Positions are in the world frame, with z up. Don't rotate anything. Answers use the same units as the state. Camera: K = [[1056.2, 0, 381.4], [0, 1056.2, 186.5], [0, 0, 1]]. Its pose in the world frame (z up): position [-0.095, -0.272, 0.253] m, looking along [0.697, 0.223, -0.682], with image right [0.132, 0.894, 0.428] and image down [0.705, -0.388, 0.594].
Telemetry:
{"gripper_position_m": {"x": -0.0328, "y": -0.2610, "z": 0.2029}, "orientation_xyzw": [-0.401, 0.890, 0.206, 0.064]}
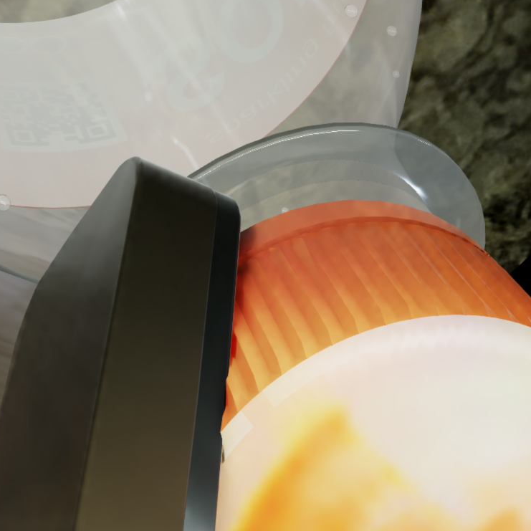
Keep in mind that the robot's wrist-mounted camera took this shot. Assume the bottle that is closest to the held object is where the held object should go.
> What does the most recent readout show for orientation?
[-0.401, 0.890, 0.206, 0.064]
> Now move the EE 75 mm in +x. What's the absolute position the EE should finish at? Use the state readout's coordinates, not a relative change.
{"x": 0.0422, "y": -0.2610, "z": 0.2029}
